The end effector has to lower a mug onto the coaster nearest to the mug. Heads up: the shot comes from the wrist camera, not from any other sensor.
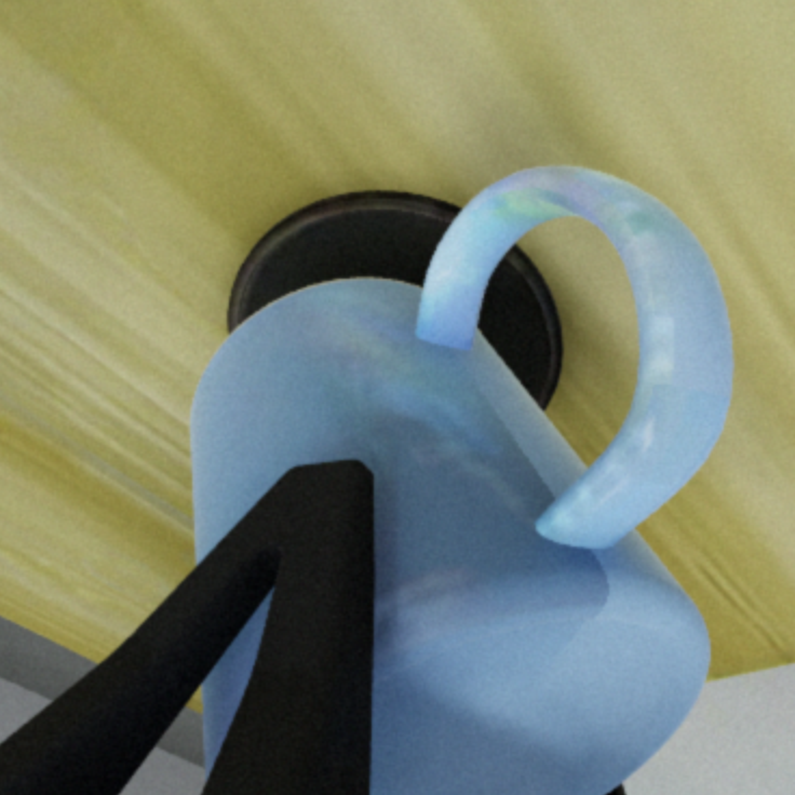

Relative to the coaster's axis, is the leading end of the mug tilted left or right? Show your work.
Leading end at (351, 421)
50 mm back along its center line: (405, 562)
If it were straight, that would be at (304, 585)
The difference has a component of 90.7 px right
At about 4.91 px/mm, that's 90.7 / 4.91 = 18.5 mm
Its rear end leans asin(18.5 / 50) = 22° that way, so its leading end points left
Answer: left

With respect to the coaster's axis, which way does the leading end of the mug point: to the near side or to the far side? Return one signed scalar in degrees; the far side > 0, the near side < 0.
12

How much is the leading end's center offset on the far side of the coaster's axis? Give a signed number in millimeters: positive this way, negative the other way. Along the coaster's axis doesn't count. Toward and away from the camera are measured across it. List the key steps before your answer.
Leading end at (351, 421), coaster at (390, 360)
Gap along the axis ≈ 45.7 mm
Pushed straight on, it lands at (379, 323)
Its miss has a component of 32.8 px to the near side
Scale that way ≈ 2.51 px/mm
Offset = 32.8 / 2.51 = 13.1 mm
Answer: -13.1

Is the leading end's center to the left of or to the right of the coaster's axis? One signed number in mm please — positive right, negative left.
-6.4
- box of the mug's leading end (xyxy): [190, 275, 494, 533]
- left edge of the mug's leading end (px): (189, 413)
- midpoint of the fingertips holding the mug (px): (468, 586)
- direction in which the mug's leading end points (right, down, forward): [-0.28, -0.58, 0.77]
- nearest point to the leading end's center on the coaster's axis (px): (366, 460)
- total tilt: 25 deg
